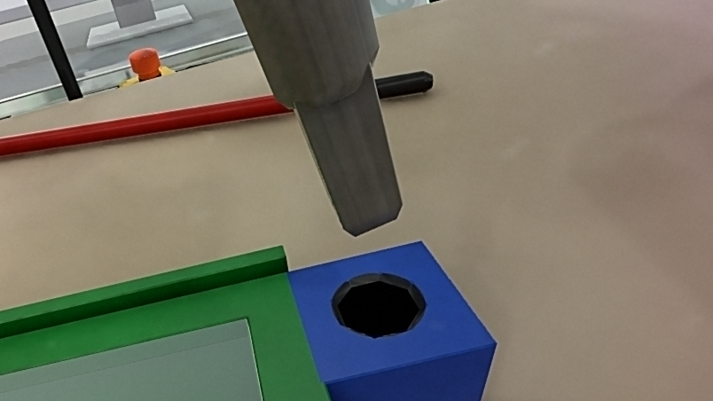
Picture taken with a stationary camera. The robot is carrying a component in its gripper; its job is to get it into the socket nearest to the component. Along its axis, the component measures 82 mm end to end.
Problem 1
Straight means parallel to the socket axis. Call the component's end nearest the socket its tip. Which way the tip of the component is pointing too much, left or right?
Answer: It points too much to the right.
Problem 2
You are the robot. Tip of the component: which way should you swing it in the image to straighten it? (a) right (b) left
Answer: b
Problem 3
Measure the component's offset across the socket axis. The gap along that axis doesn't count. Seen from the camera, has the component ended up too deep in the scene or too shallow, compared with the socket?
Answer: Too shallow
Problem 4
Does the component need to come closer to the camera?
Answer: No.
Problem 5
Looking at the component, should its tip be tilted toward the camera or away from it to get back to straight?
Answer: toward
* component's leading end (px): (368, 215)
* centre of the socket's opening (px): (377, 302)
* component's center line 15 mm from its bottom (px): (339, 122)
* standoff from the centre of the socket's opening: 2.2 cm
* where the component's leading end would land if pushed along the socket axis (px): (369, 322)
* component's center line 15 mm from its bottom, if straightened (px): (368, 105)
